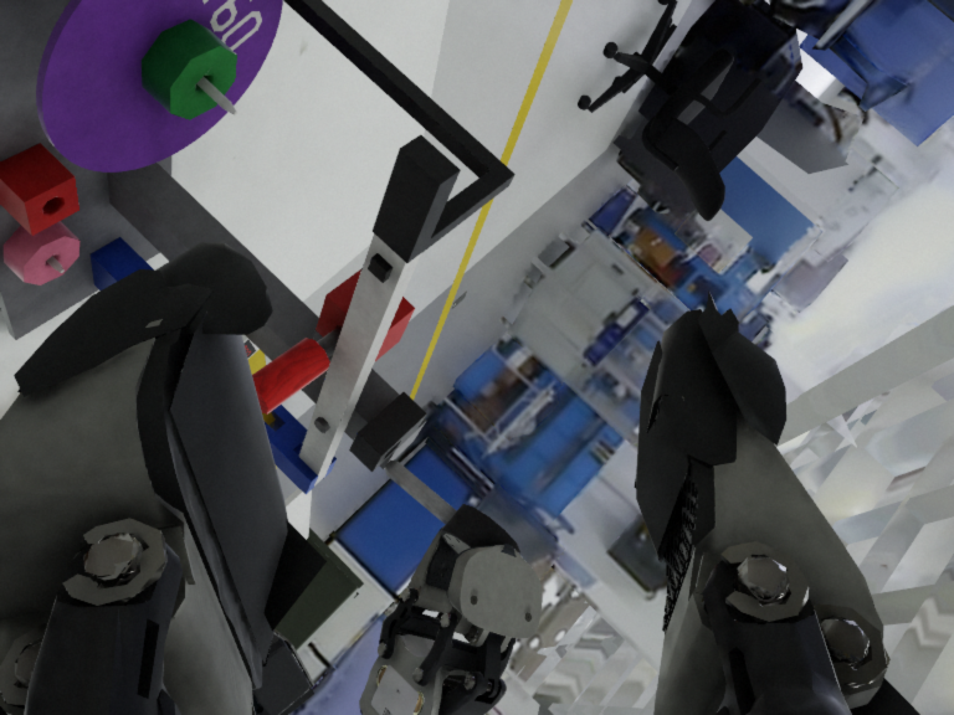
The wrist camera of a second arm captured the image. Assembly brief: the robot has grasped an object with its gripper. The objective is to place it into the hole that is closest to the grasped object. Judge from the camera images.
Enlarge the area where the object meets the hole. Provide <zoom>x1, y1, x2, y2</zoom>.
<zoom>330, 390, 460, 520</zoom>
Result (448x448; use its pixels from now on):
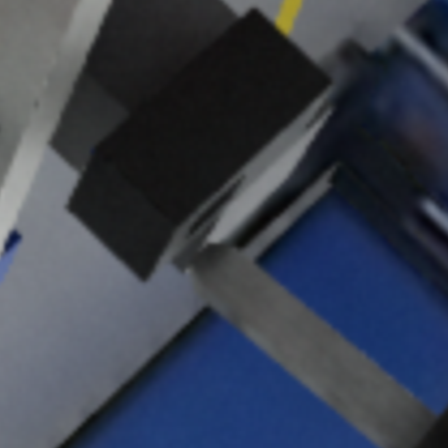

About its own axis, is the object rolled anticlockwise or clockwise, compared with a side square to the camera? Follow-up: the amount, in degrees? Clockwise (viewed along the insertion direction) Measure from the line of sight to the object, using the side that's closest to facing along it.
Unclear from this view: somewhere between 43° clockwise and 5° clockwise. I'd look again from closer, or from another side.

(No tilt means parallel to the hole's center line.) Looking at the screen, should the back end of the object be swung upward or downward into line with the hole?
downward

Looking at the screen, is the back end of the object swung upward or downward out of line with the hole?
upward

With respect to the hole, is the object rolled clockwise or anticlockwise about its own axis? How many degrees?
Can't tell exactly from this view: probably between 14° clockwise and 24° anticlockwise. I'd look again from closer, or from another side.

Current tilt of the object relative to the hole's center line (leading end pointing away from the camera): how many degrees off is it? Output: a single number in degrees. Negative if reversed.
-1

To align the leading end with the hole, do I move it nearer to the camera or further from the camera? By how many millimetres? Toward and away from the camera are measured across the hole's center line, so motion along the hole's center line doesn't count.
Hard to tell from this view: probably between 12.0 mm nearer and 18.0 mm further. A closer look or another angle would help.
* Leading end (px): [197, 255]
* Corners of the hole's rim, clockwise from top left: [199, 215], [247, 171], [230, 197], [184, 241]
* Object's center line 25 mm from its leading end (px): [307, 347]
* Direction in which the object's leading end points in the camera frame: [-0.77, -0.63, 0.08]
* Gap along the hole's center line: 4.1 mm
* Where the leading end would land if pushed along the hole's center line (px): [180, 239]
